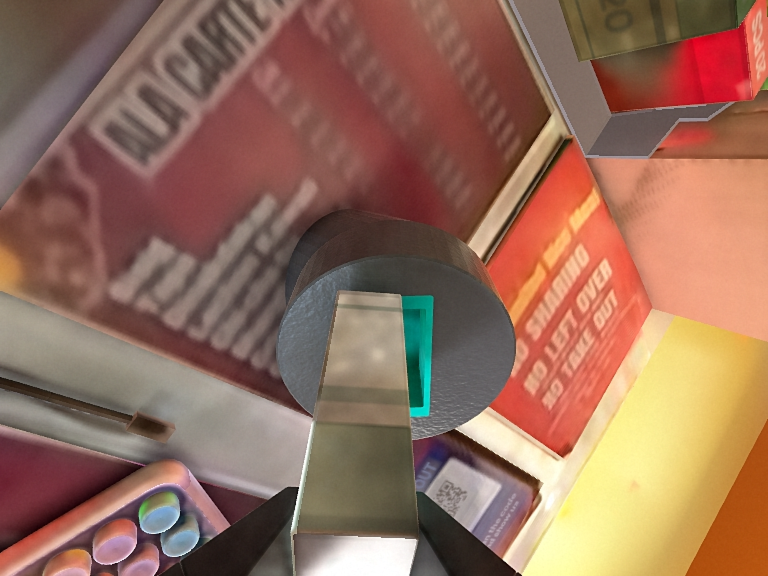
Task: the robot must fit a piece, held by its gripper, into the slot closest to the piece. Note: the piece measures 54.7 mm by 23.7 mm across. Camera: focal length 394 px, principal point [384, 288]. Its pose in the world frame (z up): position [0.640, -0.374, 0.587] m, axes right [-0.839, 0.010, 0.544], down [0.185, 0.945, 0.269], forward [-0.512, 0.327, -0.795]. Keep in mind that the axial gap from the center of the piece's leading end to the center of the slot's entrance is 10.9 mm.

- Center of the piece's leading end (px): [365, 349]
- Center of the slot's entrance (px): [395, 362]
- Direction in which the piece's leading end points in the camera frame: [0.00, -0.51, 0.86]
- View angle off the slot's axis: 41°
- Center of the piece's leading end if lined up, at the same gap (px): [396, 379]
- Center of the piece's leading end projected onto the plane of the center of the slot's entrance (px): [366, 333]
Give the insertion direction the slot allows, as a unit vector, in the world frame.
[-0.54, -0.19, -0.82]
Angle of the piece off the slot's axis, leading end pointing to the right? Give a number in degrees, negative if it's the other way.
0
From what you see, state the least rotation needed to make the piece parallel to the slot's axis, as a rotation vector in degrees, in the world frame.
[0, 0, 0]
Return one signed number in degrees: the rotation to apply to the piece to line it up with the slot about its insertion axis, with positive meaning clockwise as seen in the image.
-7
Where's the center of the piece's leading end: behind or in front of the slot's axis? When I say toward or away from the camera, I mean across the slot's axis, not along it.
In front
